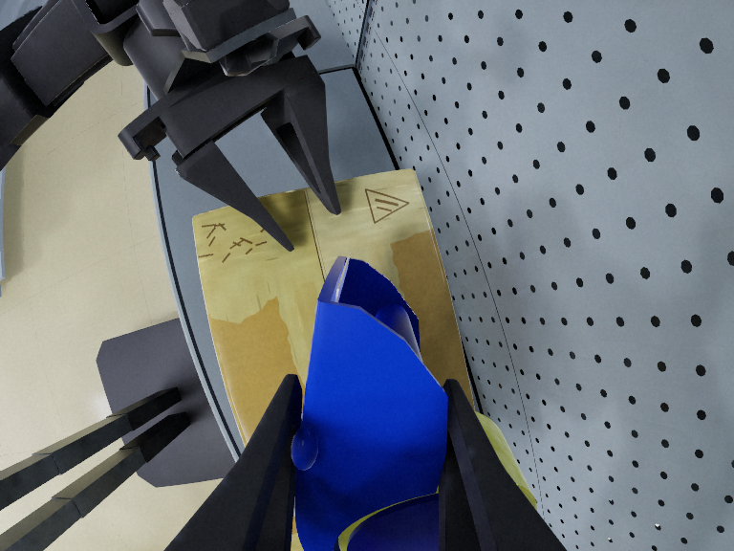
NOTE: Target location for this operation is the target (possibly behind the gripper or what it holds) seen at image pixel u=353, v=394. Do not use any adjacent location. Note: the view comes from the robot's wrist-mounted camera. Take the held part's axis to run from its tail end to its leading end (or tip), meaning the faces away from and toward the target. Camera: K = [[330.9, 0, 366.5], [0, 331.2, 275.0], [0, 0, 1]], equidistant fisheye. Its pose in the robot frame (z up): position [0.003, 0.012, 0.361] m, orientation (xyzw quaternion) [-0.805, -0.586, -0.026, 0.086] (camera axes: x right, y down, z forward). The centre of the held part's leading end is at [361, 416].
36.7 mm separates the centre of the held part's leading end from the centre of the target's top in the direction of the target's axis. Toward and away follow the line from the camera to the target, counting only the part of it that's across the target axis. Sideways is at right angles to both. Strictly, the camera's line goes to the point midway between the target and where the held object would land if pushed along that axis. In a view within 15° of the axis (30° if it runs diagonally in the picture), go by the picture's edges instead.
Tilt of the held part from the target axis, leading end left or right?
right
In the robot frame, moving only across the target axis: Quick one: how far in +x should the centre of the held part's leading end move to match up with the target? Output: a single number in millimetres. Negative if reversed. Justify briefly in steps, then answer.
Move right ≈ 0.5 mm, along [-0.05, 1.00, 0.00]
Move away from the camera ≈ -1.8 mm, along [1.00, 0.05, 0.00]
x: 0.5 × -0.05 + -1.8 × 1.0 = -1.8 mm
Answer: -1.8
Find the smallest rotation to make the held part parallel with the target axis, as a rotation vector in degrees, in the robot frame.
[-14, -17, 0]
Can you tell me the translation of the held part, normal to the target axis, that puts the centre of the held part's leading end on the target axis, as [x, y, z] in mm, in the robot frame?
[-1.8, 0.4, 0.0]
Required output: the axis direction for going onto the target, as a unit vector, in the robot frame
[0.00, 0.00, -1.00]
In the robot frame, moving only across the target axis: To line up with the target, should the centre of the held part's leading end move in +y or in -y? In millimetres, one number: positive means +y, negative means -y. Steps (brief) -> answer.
Move right ≈ 0.5 mm, along [-0.05, 1.00, 0.00]
Move away from the camera ≈ -1.8 mm, along [1.00, 0.05, 0.00]
y: 0.5 × 1.0 + -1.8 × 0.05 = 0.4 mm
Answer: +0.4
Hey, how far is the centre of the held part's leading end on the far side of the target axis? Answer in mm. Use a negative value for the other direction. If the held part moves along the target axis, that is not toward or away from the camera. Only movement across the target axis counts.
+1.8
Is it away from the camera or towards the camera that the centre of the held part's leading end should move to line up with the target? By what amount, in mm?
towards, 1.8 mm
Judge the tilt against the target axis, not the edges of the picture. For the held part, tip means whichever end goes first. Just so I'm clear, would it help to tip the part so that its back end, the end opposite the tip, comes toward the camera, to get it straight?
Yes
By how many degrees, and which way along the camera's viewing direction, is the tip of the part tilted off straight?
16° toward the camera
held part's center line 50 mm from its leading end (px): [359, 496]
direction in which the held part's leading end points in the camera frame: [0.00, -0.24, 0.97]
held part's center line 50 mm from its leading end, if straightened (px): [380, 459]
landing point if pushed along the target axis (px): [353, 397]
